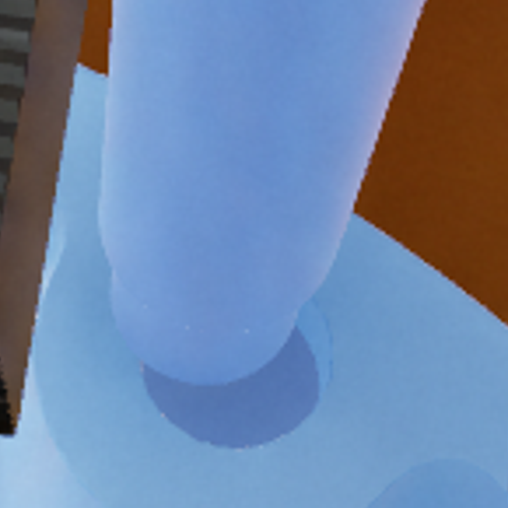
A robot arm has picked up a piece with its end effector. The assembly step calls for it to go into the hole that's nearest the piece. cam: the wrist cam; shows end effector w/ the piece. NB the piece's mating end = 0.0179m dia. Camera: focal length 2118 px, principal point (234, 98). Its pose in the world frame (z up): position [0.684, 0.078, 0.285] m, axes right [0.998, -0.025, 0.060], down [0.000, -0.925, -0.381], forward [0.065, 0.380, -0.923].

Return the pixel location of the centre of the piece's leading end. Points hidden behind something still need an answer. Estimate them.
(203, 298)
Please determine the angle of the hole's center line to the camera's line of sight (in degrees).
16°
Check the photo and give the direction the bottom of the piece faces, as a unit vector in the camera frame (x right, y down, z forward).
[-0.08, 0.43, 0.90]
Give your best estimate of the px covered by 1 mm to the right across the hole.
10.3
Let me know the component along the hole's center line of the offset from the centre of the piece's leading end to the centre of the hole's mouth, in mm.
3.6 mm
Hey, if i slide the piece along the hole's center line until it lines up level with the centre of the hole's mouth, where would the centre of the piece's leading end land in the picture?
(202, 309)
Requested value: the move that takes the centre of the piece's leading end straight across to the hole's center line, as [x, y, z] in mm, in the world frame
[3.2, -4.3, 0.0]
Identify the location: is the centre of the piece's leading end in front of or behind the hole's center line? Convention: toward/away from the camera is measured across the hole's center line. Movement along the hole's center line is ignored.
behind
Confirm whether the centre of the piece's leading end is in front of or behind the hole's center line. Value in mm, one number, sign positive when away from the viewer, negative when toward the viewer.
3.6
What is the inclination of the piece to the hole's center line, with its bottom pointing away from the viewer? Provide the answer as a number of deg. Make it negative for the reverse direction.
-3
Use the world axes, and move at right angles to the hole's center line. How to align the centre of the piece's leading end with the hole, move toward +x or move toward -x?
+x
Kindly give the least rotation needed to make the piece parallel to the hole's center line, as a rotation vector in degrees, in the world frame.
[3, -1, 0]
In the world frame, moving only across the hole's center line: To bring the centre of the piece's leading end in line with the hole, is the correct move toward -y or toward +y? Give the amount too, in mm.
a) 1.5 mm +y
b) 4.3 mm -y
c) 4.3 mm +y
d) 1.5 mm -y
b
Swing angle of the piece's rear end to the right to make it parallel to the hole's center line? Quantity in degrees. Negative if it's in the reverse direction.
-1
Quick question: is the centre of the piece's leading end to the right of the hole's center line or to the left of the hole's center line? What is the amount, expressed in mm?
left, 4.0 mm
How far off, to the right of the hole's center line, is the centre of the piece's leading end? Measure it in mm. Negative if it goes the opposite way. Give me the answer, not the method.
-4.0
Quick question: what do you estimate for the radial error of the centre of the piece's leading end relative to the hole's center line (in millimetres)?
5.4 mm
